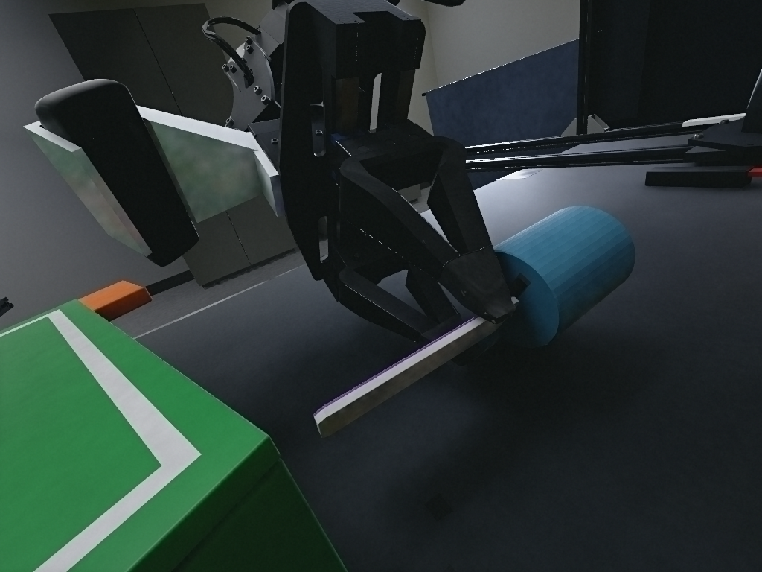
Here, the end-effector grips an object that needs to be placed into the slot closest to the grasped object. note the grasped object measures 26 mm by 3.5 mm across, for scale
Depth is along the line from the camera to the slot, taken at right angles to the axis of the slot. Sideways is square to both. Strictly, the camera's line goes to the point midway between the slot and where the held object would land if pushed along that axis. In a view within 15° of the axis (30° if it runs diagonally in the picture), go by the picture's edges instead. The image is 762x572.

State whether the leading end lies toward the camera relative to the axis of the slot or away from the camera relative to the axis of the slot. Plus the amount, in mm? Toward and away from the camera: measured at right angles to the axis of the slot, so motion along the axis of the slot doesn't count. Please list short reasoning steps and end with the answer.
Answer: Leading end at (505, 312), slot at (507, 300)
Gap along the axis ≈ 1.2 mm
Pushed straight in, it lands at (507, 311)
Its miss has a component of 6.3 px away from the camera
Scale that way ≈ 1.65 px/mm
Offset = 6.3 / 1.65 = 3.8 mm
=> Away, 3.8 mm
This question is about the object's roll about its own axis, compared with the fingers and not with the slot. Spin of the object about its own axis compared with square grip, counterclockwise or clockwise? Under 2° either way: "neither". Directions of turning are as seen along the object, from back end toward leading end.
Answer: neither
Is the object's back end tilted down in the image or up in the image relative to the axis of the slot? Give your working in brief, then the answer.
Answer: Leading end at (505, 312)
50 mm back along its center line: (406, 373)
If it were straight, that would be at (410, 378)
The difference has a component of 6.9 px up in the image
At about 2.98 px/mm, that's 6.9 / 2.98 = 2.3 mm
Its back end leans asin(2.3 / 50) = 3° that way, so its leading end points down in the image
=> Up
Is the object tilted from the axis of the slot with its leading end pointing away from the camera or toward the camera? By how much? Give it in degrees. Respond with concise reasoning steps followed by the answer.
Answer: If it were straight, the object would be seen about 51° from end-on
It's seen about 52° from end-on
Its back end leans 52 - 51 = 1° away from the camera, so its leading end points toward the camera
=> Toward, 1°
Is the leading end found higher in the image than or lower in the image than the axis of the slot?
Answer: Lower
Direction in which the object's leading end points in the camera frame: [0.84, -0.39, 0.37]
